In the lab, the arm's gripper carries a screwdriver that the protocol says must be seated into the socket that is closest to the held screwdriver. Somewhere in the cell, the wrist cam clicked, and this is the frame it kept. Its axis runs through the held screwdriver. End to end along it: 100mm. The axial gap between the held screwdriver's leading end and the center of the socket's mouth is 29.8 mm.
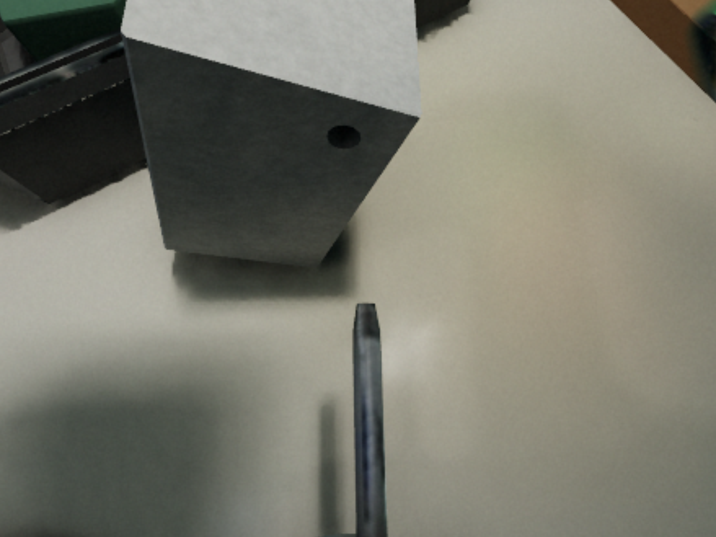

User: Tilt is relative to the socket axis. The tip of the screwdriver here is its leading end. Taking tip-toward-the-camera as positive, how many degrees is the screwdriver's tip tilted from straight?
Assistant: 3.1 degrees
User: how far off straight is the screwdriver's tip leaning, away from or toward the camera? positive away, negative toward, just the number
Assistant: -3.1°
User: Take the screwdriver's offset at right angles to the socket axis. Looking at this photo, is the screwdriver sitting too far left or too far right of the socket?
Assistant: It's sitting too far right.
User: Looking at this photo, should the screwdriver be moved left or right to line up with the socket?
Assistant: It should be moved left.
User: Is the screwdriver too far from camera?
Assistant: Yes
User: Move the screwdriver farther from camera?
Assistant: No
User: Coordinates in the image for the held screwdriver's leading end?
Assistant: [366, 303]
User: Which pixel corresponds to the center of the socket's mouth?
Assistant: [343, 137]
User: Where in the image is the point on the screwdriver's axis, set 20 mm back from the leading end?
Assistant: [367, 416]
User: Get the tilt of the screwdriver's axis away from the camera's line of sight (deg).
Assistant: 75.9
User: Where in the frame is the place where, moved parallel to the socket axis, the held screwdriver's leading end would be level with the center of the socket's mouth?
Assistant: [363, 164]
